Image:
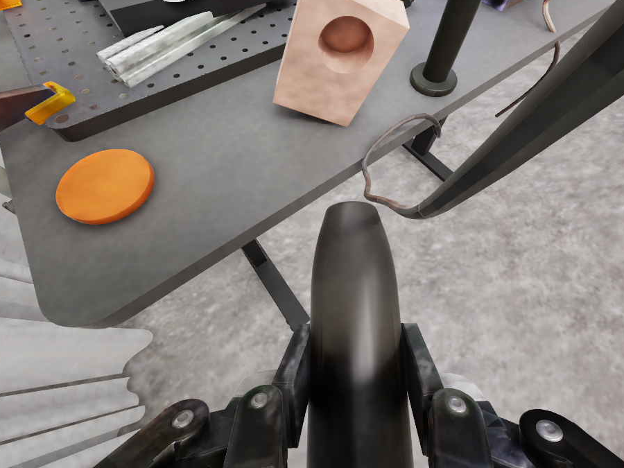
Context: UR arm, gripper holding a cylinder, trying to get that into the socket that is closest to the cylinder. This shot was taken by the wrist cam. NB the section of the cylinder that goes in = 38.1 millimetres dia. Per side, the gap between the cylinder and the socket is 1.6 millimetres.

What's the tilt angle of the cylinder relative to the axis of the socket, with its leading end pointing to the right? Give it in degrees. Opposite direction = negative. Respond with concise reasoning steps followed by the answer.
Leading end at (351, 208)
50 mm back along its center line: (354, 315)
If it were straight, that would be at (354, 315)
The difference has a component of 0.0 px to the left
At about 2.37 px/mm, that's 0.0 / 2.37 = 0.0 mm
Its back end leans asin(0.0 / 50) = 0° that way
=> 0

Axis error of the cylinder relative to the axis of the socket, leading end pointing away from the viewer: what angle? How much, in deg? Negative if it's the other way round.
-10

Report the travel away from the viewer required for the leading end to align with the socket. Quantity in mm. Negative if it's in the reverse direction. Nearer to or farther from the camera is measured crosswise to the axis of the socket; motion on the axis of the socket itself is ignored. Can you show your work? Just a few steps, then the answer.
Leading end at (351, 208), socket at (345, 47)
Gap along the axis ≈ 129.4 mm
Pushed straight in, it lands at (346, 57)
Its miss has a component of 10.5 px away from the viewer
Scale that way ≈ 1.34 px/mm
Offset = 10.5 / 1.34 = 7.8 mm
=> -7.8

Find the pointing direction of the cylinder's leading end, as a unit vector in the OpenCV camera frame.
[0.00, -0.93, 0.36]

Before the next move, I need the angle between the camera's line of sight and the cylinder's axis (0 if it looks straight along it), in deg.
71°

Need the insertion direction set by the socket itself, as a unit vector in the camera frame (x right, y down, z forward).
[0.01, -0.86, 0.50]
